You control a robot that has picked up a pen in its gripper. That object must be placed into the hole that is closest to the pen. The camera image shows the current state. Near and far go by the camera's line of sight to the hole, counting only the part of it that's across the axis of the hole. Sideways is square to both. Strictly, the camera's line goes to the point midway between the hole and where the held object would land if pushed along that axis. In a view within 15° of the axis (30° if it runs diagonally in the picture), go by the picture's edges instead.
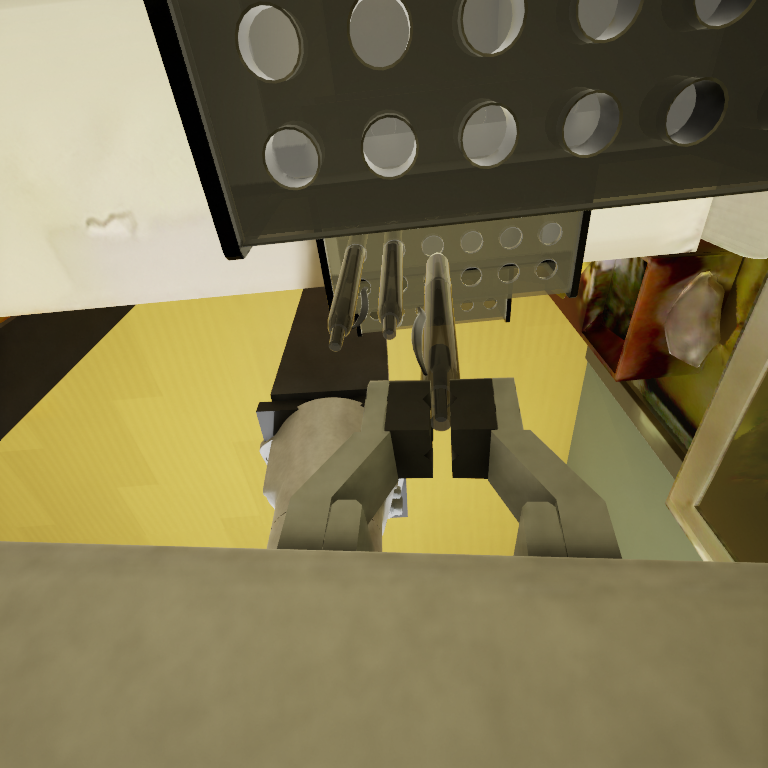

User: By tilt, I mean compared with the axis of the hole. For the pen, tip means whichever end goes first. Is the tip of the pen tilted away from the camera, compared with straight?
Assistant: Yes
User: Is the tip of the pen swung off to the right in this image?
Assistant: Yes.
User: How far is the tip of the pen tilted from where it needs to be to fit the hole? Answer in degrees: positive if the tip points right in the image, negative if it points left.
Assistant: +5°
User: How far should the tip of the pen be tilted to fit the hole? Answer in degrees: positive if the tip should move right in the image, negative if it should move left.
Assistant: -5°
